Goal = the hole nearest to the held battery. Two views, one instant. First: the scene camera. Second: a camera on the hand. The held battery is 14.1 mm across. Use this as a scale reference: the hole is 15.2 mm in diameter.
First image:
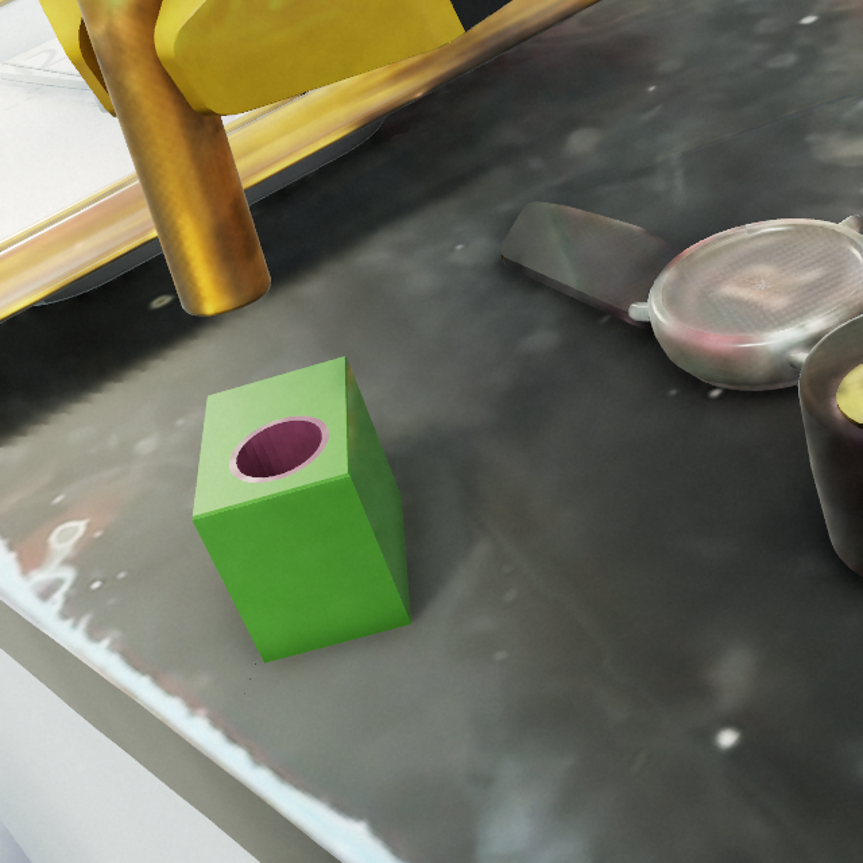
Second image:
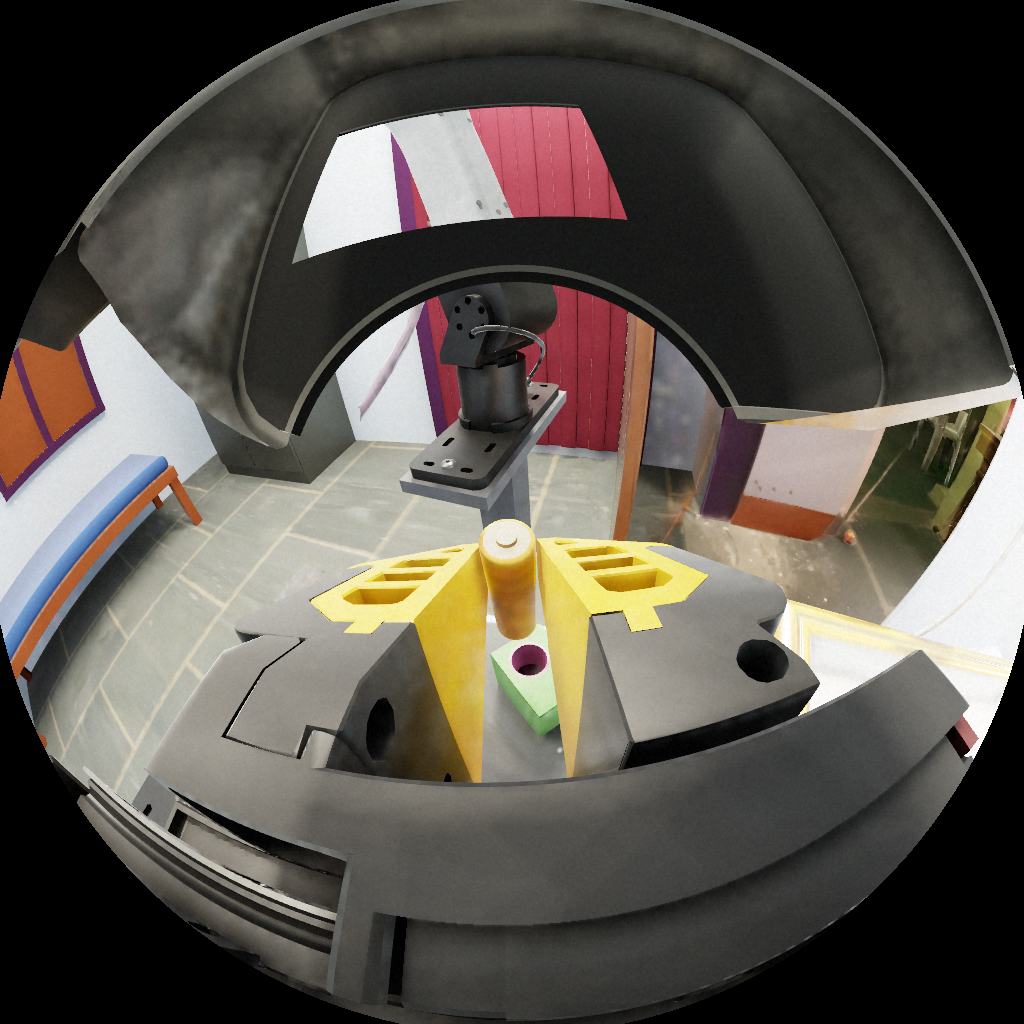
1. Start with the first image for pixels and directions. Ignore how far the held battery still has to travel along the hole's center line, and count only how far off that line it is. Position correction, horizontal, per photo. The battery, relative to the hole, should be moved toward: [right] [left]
Left
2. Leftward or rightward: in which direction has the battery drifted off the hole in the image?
Rightward
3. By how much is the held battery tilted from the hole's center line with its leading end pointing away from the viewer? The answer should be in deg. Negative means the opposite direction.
-5
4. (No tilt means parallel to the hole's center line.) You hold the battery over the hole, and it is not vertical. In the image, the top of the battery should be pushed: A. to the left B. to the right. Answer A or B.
A
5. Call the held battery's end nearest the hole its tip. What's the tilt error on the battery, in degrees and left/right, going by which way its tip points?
5° left
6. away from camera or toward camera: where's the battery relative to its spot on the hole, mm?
toward camera, 3 mm
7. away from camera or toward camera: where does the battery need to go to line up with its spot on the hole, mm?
away from camera, 3 mm
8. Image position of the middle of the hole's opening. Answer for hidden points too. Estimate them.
(278, 448)
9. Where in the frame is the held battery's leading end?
(228, 297)
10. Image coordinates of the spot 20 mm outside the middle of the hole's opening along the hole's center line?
(235, 350)
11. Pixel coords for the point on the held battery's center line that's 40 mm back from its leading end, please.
(144, 40)
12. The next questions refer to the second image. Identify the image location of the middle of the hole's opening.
(529, 659)
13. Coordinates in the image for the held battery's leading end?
(516, 622)
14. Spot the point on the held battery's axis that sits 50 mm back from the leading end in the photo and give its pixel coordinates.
(506, 536)
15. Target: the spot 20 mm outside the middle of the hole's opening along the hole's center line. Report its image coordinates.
(527, 637)
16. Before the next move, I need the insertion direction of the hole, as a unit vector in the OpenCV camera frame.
[0.07, 0.76, 0.65]
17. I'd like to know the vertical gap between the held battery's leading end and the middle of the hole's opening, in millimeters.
30 mm
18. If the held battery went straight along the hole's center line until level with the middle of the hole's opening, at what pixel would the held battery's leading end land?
(520, 659)
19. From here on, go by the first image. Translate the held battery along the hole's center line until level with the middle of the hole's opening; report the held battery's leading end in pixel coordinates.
(295, 450)
